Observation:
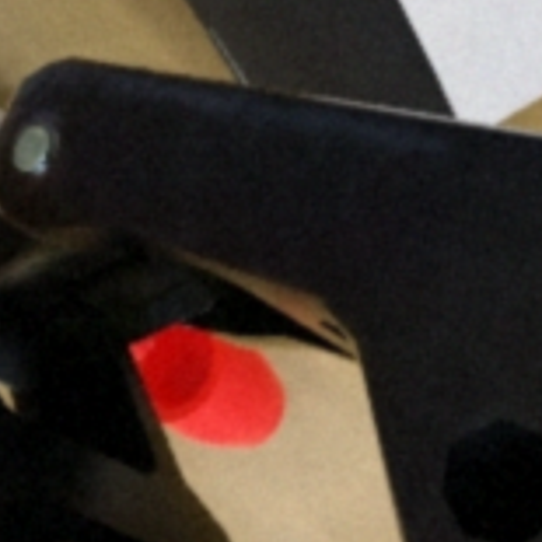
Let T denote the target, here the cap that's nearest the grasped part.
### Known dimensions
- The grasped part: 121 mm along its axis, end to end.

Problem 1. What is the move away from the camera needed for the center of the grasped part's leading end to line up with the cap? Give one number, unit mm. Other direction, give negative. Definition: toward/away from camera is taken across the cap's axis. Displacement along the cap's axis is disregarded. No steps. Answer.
3.6
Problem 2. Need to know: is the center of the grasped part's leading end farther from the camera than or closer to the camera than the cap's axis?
closer
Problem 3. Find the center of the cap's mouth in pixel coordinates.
(177,362)
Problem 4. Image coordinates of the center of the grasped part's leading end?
(141,340)
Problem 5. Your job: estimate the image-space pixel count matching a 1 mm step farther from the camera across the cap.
5.0
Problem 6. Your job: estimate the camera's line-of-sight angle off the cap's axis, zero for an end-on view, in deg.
45°
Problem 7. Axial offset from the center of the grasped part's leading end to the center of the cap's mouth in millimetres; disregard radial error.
11.9 mm
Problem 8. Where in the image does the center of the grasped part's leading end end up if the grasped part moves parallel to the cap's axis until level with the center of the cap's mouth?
(193,371)
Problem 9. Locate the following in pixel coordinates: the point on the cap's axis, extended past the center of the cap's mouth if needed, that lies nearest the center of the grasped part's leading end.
(125,332)
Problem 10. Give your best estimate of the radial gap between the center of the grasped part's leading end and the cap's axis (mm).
3.6 mm
